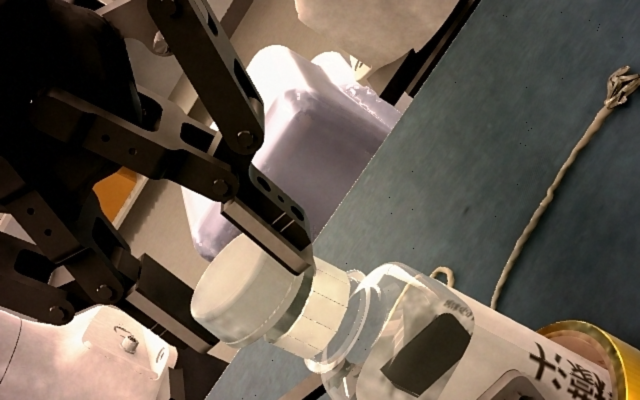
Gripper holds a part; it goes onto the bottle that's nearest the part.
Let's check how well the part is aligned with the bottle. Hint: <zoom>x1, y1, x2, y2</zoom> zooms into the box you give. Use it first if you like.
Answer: <zoom>170, 190, 380, 400</zoom>
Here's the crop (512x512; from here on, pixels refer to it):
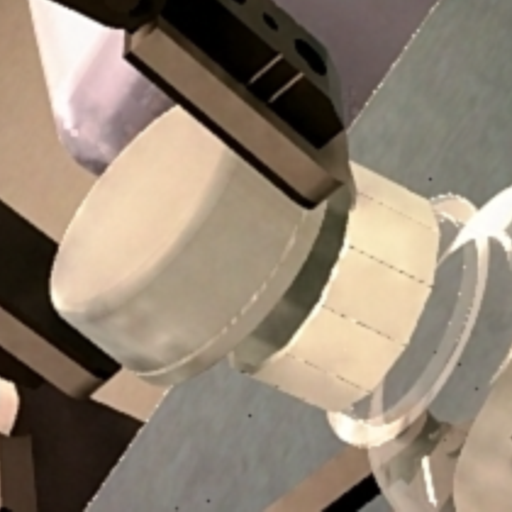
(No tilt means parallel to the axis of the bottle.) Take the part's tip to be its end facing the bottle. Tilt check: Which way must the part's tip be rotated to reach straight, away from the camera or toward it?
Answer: The tip must be rotated 2° toward the camera.
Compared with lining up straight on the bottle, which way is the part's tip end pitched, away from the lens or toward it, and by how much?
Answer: Away from the lens, 2°
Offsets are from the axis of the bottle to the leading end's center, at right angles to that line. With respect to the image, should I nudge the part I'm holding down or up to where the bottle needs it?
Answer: up
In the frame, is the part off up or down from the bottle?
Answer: down
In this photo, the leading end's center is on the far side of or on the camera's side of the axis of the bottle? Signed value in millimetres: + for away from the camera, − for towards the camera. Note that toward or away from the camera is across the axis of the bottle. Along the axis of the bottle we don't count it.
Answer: +4.4
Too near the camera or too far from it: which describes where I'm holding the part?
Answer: Too far from it.
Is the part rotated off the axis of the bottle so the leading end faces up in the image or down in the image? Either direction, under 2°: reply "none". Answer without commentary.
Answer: Down
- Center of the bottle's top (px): (288,263)
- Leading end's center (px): (230,270)
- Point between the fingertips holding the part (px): (189,236)
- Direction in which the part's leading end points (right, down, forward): [0.70, 0.61, 0.37]
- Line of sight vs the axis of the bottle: 67°
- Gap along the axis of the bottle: 5.9 mm
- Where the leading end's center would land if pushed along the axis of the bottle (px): (264,286)
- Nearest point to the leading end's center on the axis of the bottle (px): (254,247)
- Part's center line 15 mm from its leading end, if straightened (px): (143,228)
